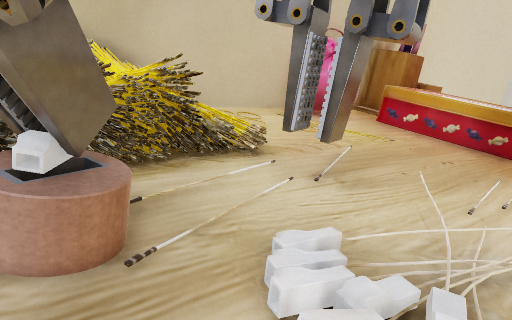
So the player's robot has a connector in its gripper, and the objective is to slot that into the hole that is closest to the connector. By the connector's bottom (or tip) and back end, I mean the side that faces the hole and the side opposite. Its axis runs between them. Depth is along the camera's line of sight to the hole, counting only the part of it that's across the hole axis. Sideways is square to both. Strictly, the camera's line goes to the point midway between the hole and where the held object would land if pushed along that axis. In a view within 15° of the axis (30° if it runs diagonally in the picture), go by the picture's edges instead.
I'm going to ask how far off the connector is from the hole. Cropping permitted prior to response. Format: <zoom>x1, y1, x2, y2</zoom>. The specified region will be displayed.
<zoom>0, 80, 180, 260</zoom>
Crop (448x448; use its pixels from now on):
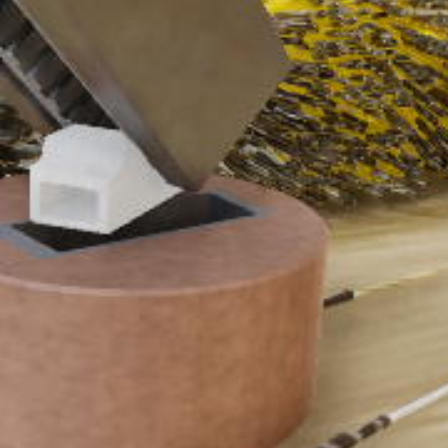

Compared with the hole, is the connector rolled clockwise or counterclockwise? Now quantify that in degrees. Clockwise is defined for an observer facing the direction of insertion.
Counterclockwise, 30°

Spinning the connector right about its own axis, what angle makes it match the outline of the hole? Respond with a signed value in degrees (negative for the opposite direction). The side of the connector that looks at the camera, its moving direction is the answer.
-30

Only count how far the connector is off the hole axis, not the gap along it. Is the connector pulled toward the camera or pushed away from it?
pushed

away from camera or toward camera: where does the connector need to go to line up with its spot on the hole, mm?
toward camera, 6.7 mm

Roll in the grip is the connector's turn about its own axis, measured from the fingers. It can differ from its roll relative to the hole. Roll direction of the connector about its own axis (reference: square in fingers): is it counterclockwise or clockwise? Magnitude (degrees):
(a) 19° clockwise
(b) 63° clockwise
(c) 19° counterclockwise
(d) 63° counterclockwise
c
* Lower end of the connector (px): (126, 198)
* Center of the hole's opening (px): (142, 219)
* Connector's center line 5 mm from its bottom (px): (126, 162)
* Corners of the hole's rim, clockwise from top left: (8, 225), (209, 192), (258, 214), (58, 252)
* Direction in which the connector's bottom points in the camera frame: [-0.16, 0.95, 0.28]
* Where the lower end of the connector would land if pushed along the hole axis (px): (125, 202)
